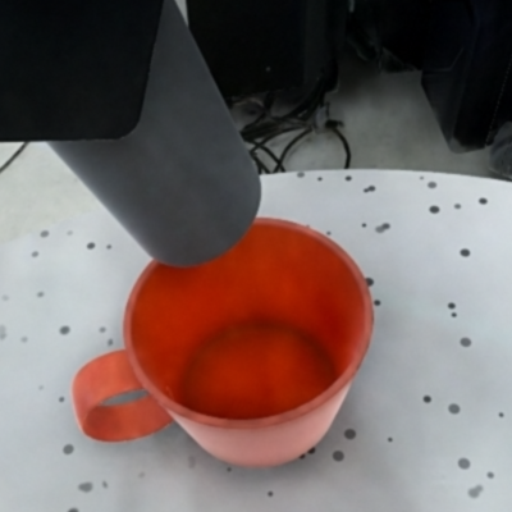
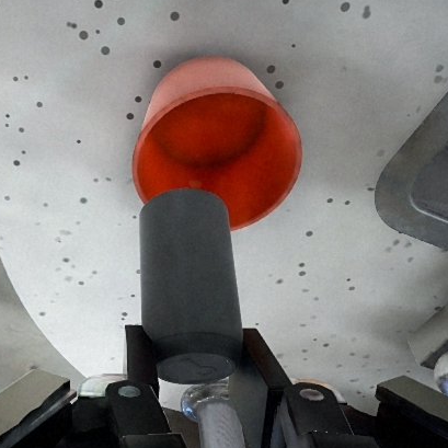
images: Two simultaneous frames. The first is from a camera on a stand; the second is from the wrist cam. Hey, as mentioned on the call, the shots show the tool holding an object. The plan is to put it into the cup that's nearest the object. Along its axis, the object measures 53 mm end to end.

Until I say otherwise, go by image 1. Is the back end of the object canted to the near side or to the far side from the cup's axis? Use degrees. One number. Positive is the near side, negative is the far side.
6
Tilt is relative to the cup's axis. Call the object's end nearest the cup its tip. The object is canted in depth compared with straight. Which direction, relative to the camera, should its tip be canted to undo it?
Toward the camera
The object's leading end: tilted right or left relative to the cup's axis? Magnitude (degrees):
right, 15°
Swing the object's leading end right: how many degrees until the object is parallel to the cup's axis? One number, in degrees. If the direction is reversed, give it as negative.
-15
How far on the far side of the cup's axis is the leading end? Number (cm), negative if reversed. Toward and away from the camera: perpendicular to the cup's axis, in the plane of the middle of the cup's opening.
1.1
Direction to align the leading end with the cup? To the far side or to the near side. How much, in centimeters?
near side, 1.1 cm
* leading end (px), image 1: [199, 209]
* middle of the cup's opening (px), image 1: [245, 313]
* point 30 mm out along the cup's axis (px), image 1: [230, 219]
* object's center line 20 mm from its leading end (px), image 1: [155, 144]
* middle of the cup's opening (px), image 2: [216, 168]
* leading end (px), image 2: [182, 212]
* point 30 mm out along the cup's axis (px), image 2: [225, 222]
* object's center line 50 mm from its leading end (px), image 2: [193, 358]
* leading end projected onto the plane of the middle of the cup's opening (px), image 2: [179, 173]
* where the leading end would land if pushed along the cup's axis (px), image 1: [214, 278]
